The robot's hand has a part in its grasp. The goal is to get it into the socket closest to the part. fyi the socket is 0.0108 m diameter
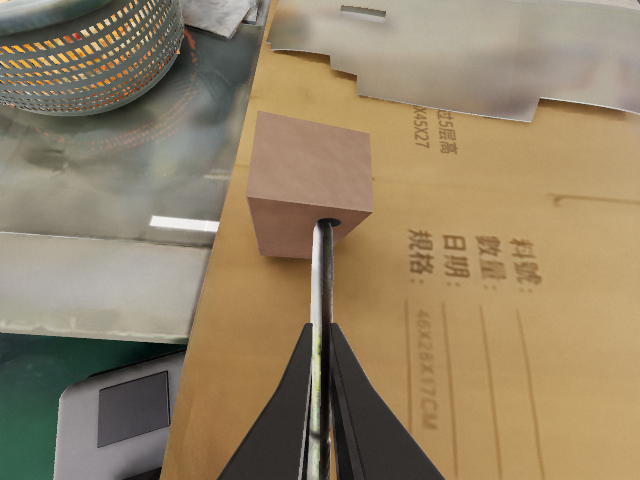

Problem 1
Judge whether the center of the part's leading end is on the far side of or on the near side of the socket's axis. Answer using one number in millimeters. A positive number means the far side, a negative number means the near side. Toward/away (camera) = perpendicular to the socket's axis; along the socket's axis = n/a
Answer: -4.4

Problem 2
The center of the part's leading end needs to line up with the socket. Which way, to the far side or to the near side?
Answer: Far side

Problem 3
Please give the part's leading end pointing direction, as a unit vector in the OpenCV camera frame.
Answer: [0.02, -0.99, 0.10]

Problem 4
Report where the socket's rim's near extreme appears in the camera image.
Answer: (329, 218)

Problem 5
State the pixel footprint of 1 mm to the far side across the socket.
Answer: 0.8

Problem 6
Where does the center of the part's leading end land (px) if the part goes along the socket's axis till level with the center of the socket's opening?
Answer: (323, 219)

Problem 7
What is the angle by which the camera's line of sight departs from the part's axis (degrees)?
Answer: 79

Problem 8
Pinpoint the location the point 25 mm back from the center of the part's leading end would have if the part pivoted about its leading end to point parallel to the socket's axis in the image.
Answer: (322, 279)

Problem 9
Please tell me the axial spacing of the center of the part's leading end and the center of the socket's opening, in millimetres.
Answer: 1.3

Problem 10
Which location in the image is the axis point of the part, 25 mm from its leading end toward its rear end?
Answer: (322, 279)

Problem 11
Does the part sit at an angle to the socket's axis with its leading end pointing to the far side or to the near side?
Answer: Near side

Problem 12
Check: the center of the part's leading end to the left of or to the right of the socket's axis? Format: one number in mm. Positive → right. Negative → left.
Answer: -2.5

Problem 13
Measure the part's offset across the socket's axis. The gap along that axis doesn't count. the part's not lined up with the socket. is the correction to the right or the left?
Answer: to the right

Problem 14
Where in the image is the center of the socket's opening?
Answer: (328, 222)

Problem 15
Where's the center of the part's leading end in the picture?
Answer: (323, 221)
